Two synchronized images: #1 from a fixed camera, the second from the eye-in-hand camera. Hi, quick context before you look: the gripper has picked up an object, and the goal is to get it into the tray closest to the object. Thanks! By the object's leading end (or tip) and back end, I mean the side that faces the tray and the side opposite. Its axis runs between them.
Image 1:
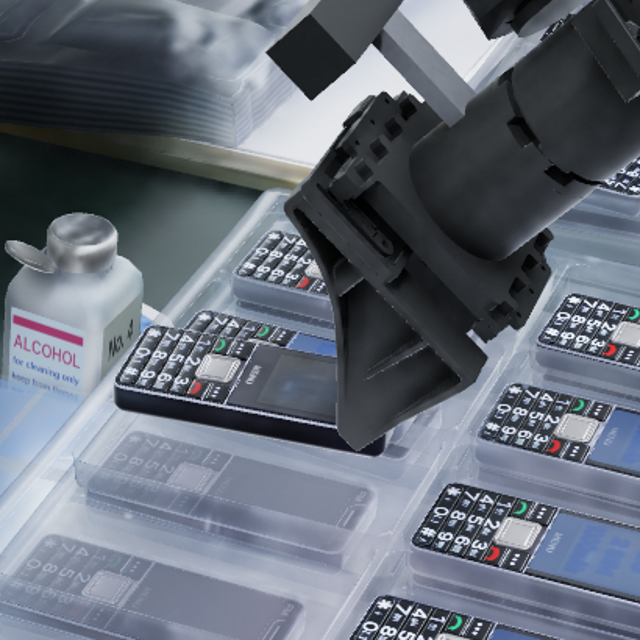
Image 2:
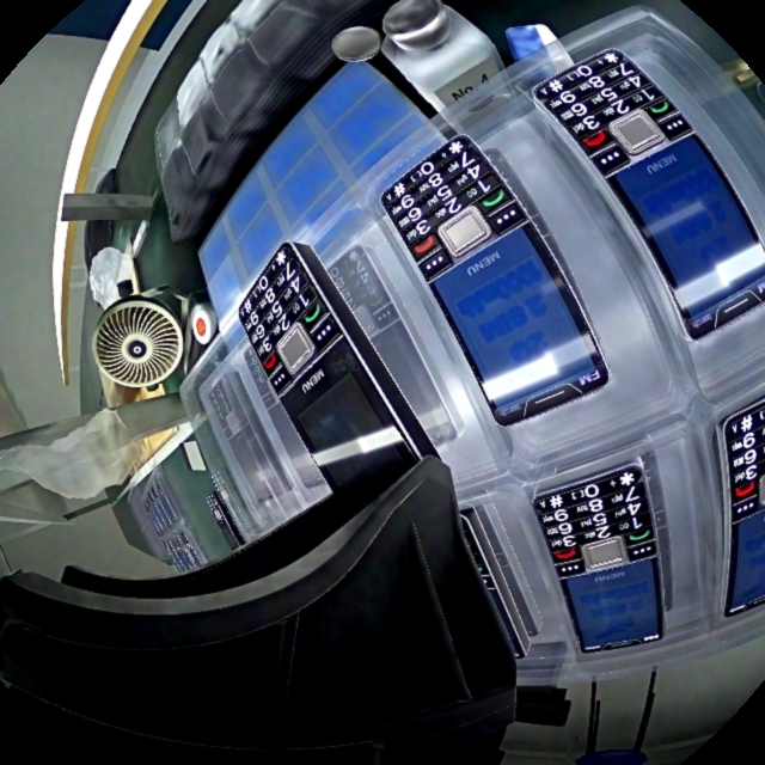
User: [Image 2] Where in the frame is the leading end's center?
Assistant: x=340, y=381
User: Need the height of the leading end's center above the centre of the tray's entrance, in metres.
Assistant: 0.020 m
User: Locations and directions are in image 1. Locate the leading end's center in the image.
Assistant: x=261, y=405
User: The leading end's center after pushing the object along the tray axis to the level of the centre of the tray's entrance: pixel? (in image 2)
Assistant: x=368, y=373
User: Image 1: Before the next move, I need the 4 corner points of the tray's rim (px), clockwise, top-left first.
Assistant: x=144, y=361, x=449, y=435, x=384, y=539, x=63, y=456
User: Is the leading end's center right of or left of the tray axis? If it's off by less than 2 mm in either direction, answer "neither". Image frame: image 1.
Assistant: neither
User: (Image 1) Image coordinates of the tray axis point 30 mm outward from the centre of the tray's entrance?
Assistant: x=260, y=386
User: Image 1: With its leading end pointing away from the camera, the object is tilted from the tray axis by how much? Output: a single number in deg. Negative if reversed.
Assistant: 0.7
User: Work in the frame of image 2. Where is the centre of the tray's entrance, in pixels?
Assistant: x=367, y=372
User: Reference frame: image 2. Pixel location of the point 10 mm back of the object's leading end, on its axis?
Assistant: x=325, y=387
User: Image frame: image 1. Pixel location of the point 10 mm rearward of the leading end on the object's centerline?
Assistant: x=262, y=385
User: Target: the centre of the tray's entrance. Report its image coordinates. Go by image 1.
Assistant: x=258, y=445
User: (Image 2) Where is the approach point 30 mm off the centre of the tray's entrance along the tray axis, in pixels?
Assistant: x=324, y=386
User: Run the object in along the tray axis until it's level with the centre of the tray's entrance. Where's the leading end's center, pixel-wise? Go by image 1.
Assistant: x=260, y=445
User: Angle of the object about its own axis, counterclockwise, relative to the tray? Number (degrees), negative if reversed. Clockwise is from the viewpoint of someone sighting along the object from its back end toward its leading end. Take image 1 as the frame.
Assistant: 6.0
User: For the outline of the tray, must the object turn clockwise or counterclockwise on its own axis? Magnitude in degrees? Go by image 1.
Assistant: Clockwise, 6.0 degrees
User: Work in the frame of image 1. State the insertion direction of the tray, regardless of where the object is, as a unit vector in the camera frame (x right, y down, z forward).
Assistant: [-0.03, 0.86, 0.51]
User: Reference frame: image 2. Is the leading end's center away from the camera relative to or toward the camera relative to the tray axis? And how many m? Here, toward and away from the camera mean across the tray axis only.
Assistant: Toward, 0.001 m
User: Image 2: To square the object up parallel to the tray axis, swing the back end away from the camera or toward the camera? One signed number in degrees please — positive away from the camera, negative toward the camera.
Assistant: -0.5
